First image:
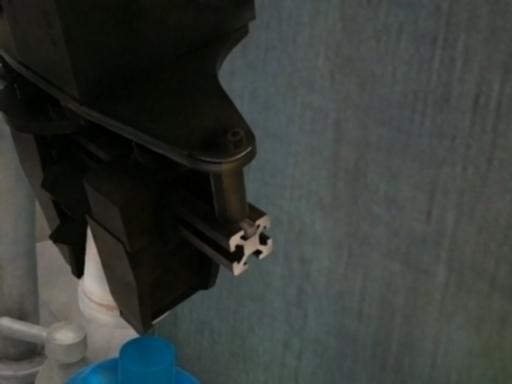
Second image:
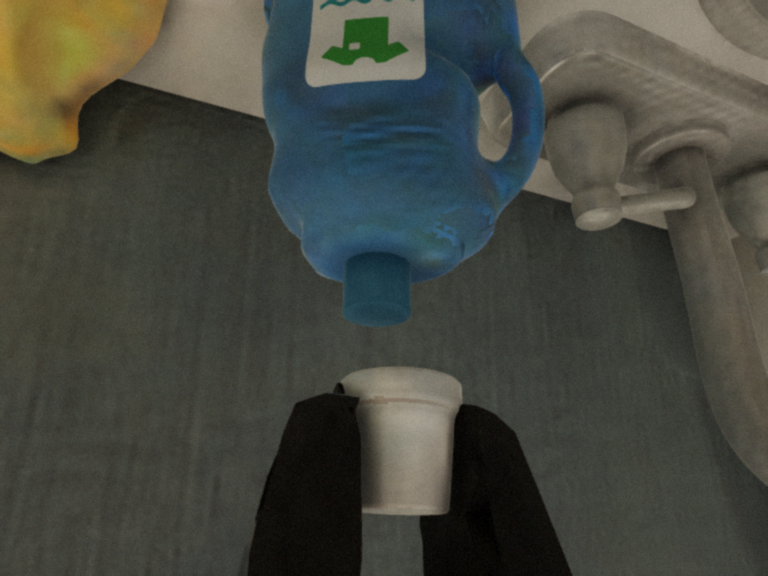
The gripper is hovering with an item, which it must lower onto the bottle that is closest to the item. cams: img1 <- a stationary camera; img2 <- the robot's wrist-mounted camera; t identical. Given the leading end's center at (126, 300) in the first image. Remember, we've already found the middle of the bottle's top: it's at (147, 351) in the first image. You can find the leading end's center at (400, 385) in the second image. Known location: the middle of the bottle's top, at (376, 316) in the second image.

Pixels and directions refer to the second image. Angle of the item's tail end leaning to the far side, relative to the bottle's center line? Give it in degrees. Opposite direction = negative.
-4
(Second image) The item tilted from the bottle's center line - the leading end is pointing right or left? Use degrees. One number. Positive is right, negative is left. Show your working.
Leading end at (400, 385)
20 mm back along its center line: (398, 488)
If it were straight, that would be at (400, 489)
The difference has a component of 1.8 px left
At about 5.28 px/mm, that's 1.8 / 5.28 = 0.3 mm
Its tail end leans asin(0.3 / 20) = 1° that way, so its leading end points right
=> 1
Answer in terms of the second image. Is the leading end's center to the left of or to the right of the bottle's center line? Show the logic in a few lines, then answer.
Leading end at (400, 385), bottle at (376, 316)
Gap along the axis ≈ 16.1 mm
Pushed straight on, it lands at (400, 312)
Its miss has a component of 23.8 px right
Scale that way ≈ 4.52 px/mm
Offset = 23.8 / 4.52 = 5.3 mm
=> Right
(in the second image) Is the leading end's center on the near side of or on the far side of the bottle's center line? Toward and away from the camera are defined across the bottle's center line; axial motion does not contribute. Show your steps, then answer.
The second image: leading end at (400, 385), bottle at (376, 316)
The first image: leading end at (126, 300), bottle at (147, 351)
Let g be the gap along the axis, d the offset away from the second image's camera, and s the offset to the right in the second image
s ≈ 5.3 mm
In the second image it looks 14.0 mm out along the axis: 0.94 g + 0.35 d - 0.01 s = 14.0
In the first image it looks -5.9 mm across the axis (right is positive): 0.6 d - 0.8 s = -5.9
Solving: g = 16.0 mm, d = -2.8 mm
=> Near side
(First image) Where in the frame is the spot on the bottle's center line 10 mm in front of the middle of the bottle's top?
(148, 321)
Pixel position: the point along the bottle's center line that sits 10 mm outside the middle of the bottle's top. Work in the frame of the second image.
(376, 359)
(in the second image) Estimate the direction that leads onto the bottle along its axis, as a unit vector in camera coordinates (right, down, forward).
[0.02, -0.92, 0.40]
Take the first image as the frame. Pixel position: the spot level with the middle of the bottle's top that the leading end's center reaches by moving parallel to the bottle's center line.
(125, 349)
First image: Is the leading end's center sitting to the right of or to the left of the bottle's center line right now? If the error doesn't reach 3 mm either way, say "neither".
Left
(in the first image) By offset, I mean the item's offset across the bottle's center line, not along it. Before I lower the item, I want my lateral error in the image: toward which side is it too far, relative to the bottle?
The left.
